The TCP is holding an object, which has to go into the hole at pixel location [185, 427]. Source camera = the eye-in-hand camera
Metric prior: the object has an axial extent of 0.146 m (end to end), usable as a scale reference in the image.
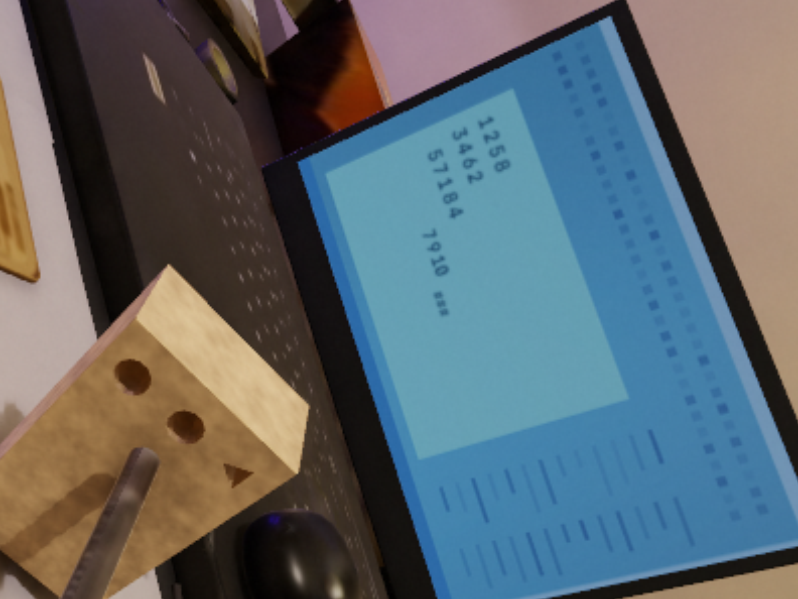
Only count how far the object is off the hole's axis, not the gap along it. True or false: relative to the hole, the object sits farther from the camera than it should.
True

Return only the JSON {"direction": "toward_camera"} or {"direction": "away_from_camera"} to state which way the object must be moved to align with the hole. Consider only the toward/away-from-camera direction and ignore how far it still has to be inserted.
{"direction": "toward_camera"}

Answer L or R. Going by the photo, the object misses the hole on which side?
L

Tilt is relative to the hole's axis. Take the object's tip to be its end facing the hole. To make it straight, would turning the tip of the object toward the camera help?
No

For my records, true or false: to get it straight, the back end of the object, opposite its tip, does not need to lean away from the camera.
True
